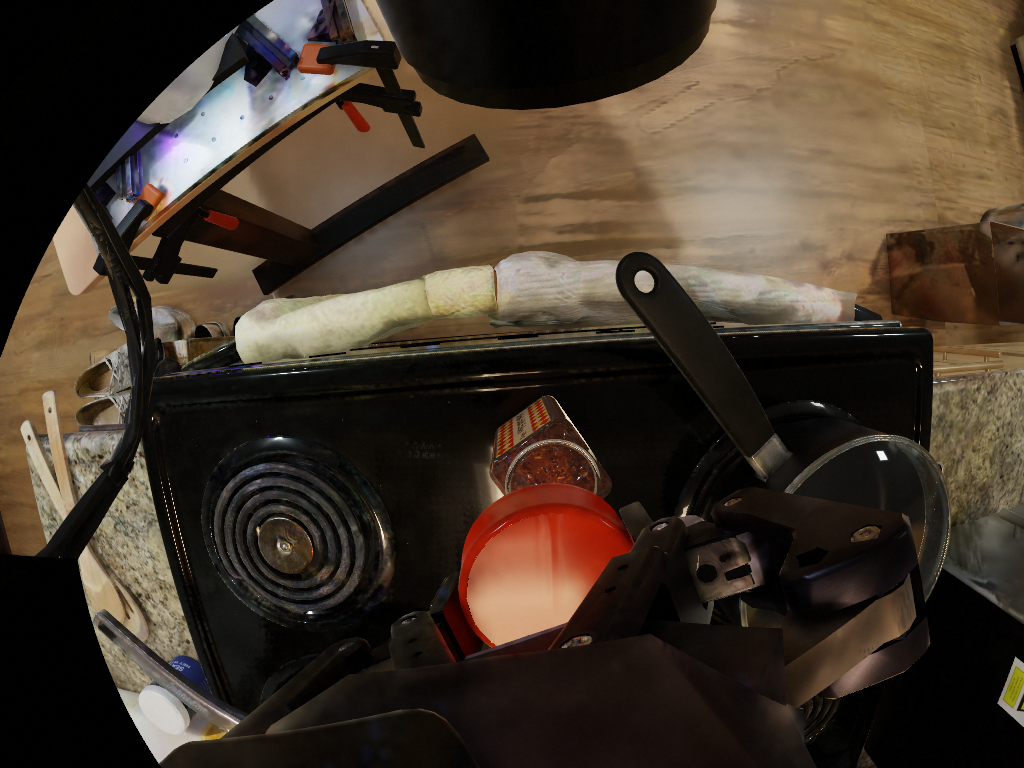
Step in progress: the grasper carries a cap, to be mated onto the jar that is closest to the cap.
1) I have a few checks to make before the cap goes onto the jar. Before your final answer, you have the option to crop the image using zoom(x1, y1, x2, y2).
zoom(310, 320, 730, 740)
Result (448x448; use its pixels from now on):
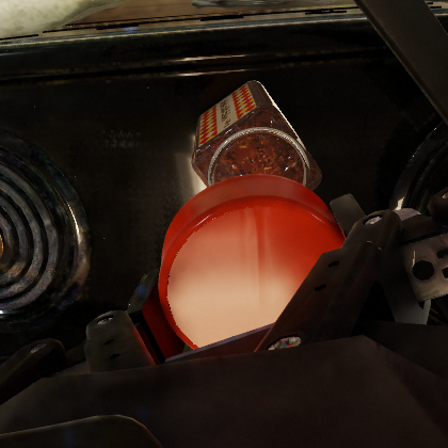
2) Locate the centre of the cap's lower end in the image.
(252, 258)
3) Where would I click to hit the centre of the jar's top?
(262, 189)
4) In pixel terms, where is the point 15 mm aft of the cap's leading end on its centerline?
(256, 279)
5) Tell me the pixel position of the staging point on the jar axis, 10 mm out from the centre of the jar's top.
(264, 196)
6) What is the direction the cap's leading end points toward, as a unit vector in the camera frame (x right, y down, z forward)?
[-0.01, -0.11, 0.99]
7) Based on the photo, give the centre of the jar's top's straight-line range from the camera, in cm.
28.2 cm
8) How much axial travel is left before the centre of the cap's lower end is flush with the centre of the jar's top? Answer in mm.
103.8 mm
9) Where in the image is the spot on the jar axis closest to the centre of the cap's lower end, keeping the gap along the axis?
(289, 289)
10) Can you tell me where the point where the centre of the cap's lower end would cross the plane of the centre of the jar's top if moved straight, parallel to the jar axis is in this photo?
(238, 166)
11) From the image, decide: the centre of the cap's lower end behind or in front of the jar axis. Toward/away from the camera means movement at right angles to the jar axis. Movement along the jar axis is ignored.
In front
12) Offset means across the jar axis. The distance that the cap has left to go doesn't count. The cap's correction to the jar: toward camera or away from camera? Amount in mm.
Away from camera, 14.0 mm.
